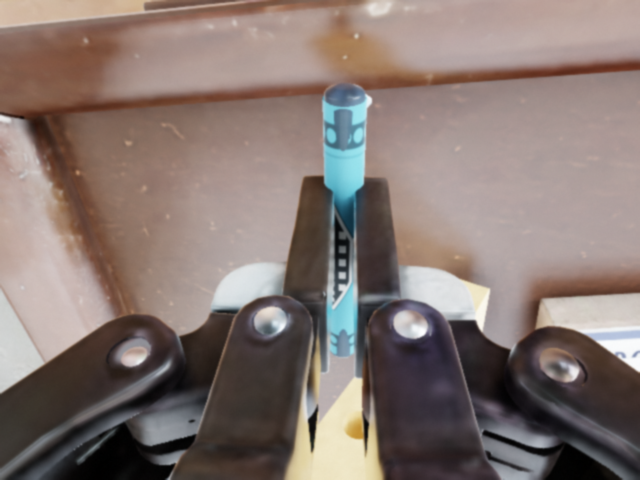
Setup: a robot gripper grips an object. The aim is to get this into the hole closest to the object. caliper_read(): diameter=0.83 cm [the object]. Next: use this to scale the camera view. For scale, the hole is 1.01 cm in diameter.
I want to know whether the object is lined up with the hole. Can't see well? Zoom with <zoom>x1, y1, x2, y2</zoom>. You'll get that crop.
<zoom>210, 250, 430, 470</zoom>
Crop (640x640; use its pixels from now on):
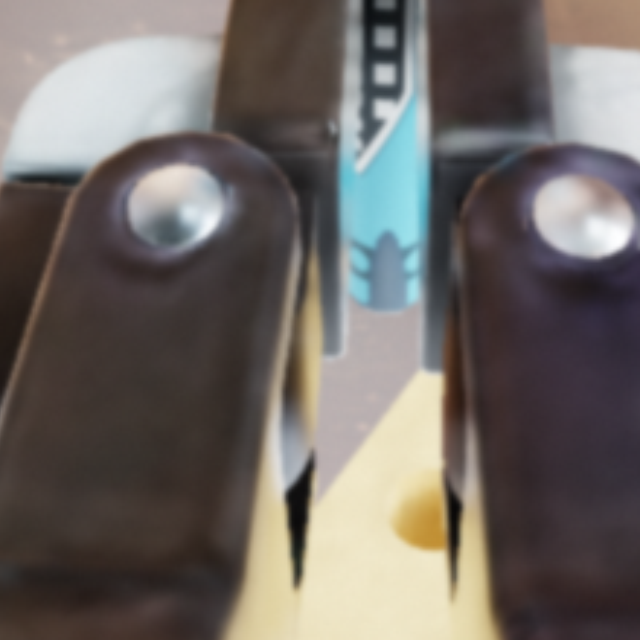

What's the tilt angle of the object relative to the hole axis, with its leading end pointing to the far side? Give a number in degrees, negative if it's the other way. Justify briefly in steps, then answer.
Leading end at (386, 291)
30 mm back along its center line: (388, 66)
If it were straight, that would be at (378, 42)
The difference has a component of 22.2 px to the near side
At about 7.0 px/mm, that's 22.2 / 7.0 = 3.2 mm
Its back end leans asin(3.2 / 30) = 6° that way, so its leading end points to the far side
So: 6

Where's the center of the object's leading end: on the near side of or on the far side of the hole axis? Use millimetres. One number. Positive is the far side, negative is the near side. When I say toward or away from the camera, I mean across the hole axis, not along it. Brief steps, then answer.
Leading end at (386, 291), hole at (432, 508)
Gap along the axis ≈ 29.3 mm
Pushed straight in, it lands at (391, 482)
Its miss has a component of 26.7 px to the far side
Scale that way ≈ 7.99 px/mm
Offset = 26.7 / 7.99 = 3.3 mm
So: 3.3

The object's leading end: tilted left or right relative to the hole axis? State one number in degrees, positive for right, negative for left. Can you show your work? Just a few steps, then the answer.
Leading end at (386, 291)
30 mm back along its center line: (388, 66)
If it were straight, that would be at (378, 42)
The difference has a component of 9.6 px right
At about 11.78 px/mm, that's 9.6 / 11.78 = 0.8 mm
Its back end leans asin(0.8 / 30) = 2° that way, so its leading end points left
So: -2
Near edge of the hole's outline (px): (434, 551)
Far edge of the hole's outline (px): (431, 468)
